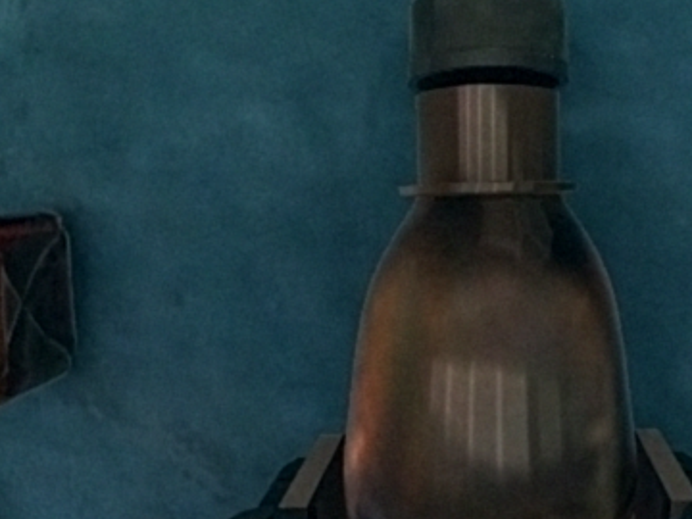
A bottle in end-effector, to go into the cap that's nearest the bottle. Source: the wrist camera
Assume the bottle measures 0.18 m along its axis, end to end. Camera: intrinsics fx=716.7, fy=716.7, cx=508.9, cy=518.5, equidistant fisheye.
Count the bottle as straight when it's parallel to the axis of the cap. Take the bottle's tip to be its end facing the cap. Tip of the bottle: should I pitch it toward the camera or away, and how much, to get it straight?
Away, 3°
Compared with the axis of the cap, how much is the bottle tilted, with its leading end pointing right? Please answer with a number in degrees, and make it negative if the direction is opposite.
0
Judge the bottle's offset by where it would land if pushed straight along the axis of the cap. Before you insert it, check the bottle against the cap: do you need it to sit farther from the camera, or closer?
Farther
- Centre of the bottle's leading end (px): (487, 93)
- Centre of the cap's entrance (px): (488, 82)
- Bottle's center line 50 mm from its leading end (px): (490, 359)
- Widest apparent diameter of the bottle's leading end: 143 px
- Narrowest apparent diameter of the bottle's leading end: 18 px
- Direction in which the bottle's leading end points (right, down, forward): [-0.01, -0.90, -0.44]
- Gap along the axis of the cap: 0.0049 m
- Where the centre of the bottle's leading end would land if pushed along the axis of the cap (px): (487, 68)
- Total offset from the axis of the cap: 0.0129 m
